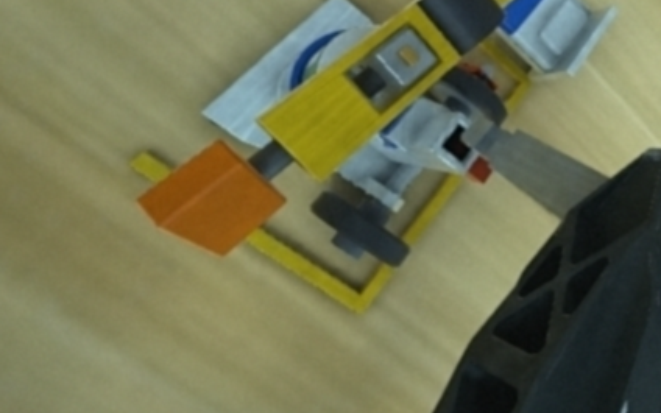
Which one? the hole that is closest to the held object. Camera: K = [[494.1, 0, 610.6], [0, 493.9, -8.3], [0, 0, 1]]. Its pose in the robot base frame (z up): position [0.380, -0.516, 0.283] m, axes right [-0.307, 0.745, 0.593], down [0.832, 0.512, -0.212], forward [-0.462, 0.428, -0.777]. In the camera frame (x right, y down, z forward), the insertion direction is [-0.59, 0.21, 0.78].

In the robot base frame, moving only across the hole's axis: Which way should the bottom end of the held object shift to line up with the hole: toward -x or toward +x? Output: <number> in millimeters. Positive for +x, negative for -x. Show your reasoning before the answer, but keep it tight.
Move toward the bottom of the picture ≈ 3.6 mm, along [0.94, 0.33, 0.00]
Move further from the camera ≈ 0.1 mm, along [-0.33, 0.94, 0.00]
x: 3.6 × 0.94 + 0.1 × -0.33 = 3.4 mm
Answer: 3.4
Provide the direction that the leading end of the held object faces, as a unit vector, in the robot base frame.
[-0.20, -0.11, -0.97]
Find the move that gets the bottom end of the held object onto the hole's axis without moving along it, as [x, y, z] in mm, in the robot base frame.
[3.4, 1.3, 0.0]
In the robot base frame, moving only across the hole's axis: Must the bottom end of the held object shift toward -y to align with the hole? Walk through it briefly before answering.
Move toward the bottom of the picture ≈ 3.6 mm, along [0.94, 0.33, 0.00]
Move further from the camera ≈ 0.1 mm, along [-0.33, 0.94, 0.00]
y: 3.6 × 0.33 + 0.1 × 0.94 = 1.3 mm
Answer: No
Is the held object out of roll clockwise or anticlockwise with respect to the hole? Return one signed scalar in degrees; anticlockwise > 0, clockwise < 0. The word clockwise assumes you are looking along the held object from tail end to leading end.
0
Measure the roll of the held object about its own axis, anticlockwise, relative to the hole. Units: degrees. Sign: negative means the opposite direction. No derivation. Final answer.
0
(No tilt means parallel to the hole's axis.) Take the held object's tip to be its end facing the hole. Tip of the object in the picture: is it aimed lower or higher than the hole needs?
higher
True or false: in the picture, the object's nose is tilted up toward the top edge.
True
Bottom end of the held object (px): [475, 132]
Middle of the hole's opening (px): [461, 143]
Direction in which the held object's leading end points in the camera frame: [-0.60, -0.01, 0.80]
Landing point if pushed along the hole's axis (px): [462, 131]
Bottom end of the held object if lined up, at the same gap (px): [474, 143]
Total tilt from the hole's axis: 13°
